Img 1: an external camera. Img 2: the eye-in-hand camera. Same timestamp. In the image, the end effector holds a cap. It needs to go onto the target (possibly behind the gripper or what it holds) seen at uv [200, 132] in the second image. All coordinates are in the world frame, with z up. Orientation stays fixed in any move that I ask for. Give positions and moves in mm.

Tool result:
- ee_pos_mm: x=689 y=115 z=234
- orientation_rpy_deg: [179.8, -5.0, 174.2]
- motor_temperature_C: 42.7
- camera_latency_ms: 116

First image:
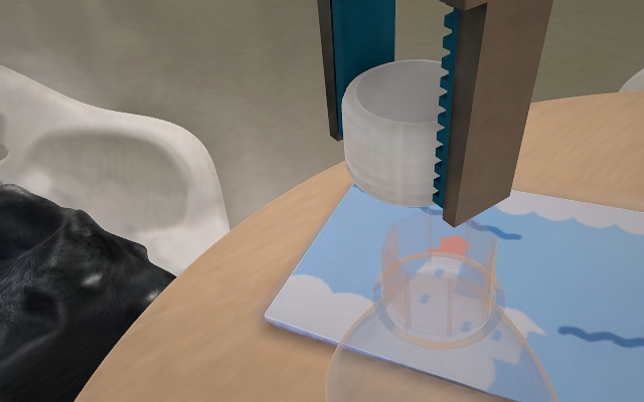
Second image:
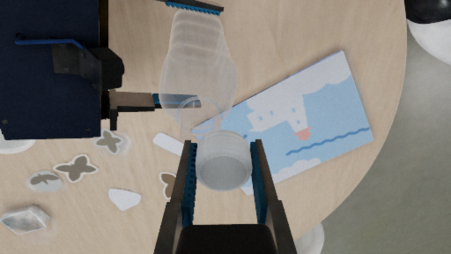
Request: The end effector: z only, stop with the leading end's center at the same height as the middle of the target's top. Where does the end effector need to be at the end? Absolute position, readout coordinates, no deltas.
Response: x=689 y=115 z=221

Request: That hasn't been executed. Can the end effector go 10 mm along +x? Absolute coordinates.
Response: x=699 y=115 z=234

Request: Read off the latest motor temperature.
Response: 42.7 C
